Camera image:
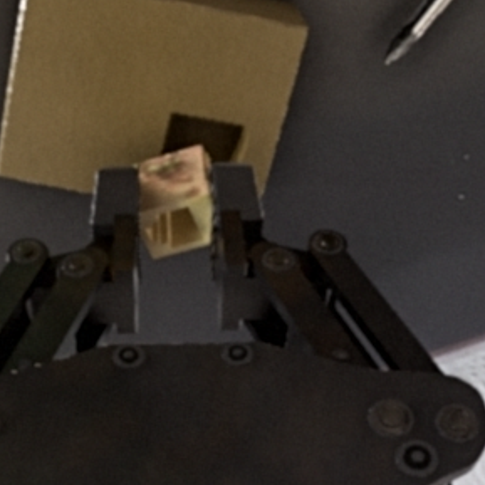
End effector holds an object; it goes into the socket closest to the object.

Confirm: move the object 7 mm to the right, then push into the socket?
Not yet. Tilt the object's rear end 13.0 degrees toward the viewer, pivoting on its leading end. Twist it 31.7 degrees clockwise, as seen from its rear end. Then make that move, and push it straight in.

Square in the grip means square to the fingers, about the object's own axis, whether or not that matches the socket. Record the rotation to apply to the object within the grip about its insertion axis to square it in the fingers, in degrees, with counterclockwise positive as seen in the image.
-18.5°

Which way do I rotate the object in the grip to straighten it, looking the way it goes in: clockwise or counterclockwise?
clockwise
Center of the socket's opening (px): x=204, y=149
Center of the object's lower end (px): x=177, y=177
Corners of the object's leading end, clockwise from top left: x=131, y=165, x=203, y=144, x=222, y=188, x=152, y=208
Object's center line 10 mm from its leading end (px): x=179, y=208
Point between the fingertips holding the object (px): x=174, y=180
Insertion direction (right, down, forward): [0.00, -0.32, 0.95]
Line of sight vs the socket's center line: 25.0 degrees
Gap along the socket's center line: 13 mm
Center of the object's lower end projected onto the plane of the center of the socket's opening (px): x=175, y=152
